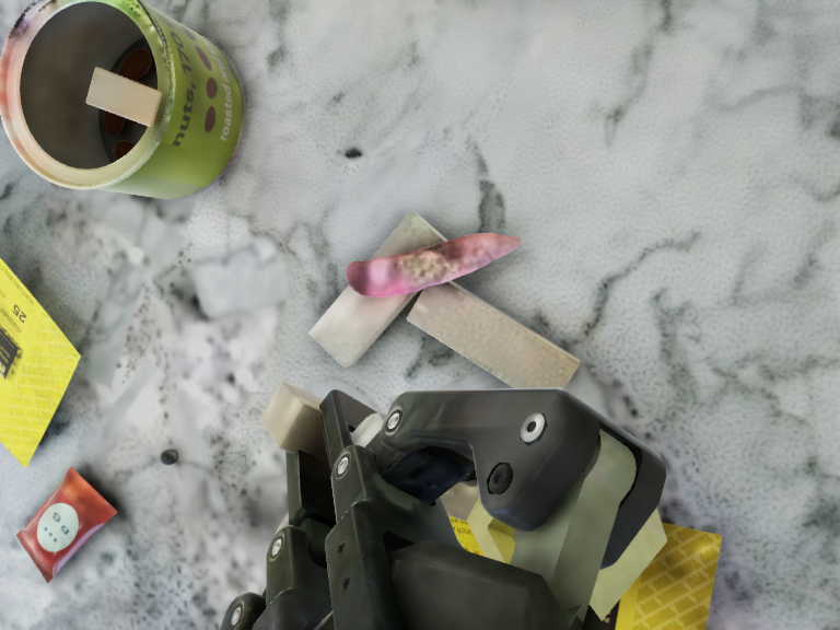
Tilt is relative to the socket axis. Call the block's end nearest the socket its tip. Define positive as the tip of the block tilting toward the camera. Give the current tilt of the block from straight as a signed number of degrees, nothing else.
-5.6

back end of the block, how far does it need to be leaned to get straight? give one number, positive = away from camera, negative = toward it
+5.6°

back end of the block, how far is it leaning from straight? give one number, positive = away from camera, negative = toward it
-5.6°

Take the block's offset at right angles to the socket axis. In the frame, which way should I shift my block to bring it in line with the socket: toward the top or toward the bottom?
bottom

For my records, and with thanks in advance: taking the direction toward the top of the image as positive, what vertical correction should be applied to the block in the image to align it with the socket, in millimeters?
-8.1 mm

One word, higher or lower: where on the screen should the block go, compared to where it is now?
lower

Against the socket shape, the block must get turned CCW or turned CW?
CW

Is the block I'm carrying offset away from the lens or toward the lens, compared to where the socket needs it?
It's offset toward the lens.
